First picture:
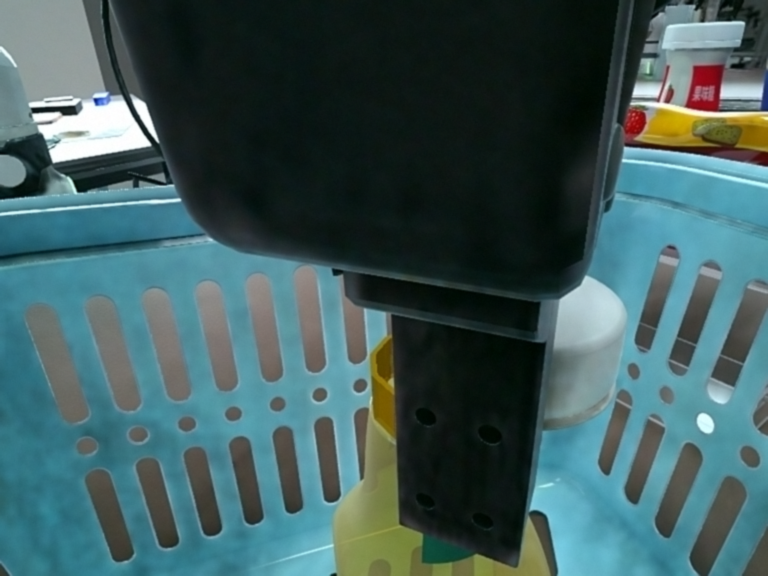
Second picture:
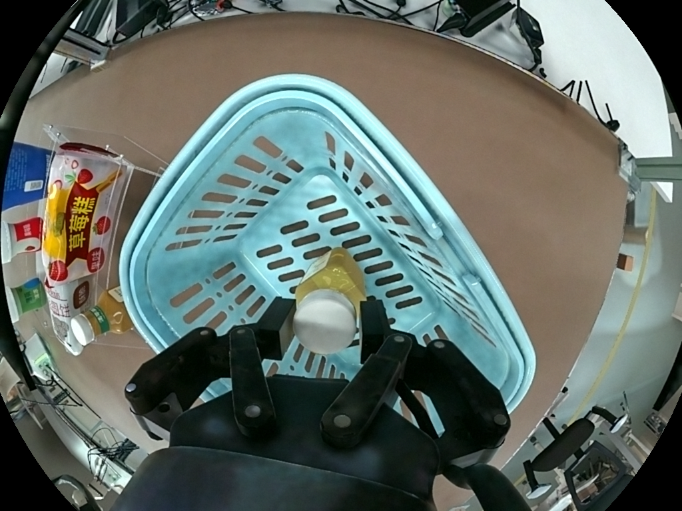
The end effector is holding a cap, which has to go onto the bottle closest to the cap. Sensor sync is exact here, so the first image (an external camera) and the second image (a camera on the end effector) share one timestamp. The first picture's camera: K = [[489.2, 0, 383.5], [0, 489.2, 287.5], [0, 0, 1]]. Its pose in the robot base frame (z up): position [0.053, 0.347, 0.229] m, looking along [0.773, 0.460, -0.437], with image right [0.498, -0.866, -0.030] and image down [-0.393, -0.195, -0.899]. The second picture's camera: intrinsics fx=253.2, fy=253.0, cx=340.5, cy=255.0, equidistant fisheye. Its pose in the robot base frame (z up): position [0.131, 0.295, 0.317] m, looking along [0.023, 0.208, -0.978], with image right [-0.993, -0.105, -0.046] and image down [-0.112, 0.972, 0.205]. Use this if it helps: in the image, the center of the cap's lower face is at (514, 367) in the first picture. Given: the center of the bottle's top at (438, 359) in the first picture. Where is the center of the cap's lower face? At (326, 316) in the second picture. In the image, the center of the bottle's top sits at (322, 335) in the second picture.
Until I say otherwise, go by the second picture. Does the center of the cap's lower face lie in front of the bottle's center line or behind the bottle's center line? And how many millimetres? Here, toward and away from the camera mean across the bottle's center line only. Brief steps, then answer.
The second picture: leading end at (326, 316), bottle at (322, 335)
The first picture: leading end at (514, 367), bottle at (438, 359)
Let g be the gap along the axis, d the offset away from the second picture's camera, and s the offset to the right in the second picture
s ≈ 0.1 mm
In the second picture it looks -13.2 mm out along the axis: 0.51 g + 0.86 d = -13.2
In the first picture it looks -1.1 mm out along the axis: 0.83 g + 0.28 d - 0.49 s = -1.1
Solving: g = 4.9 mm, d = -18.2 mm
Answer: 18.2 mm in front
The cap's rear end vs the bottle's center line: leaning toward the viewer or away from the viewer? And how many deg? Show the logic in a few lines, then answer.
If it were straight, the cap would be seen about 26° from end-on
It's seen about 27° from end-on
Its rear end leans 27 - 26 = 1° away from the viewer, so its leading end points toward the viewer
Answer: 1 degree away
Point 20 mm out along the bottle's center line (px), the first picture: (440, 283)
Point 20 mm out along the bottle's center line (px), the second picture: (318, 351)
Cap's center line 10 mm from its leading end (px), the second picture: (325, 323)
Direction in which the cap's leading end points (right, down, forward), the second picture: [0.04, -0.21, 0.98]
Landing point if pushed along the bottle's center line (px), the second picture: (327, 313)
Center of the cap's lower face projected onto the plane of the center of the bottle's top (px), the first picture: (512, 387)
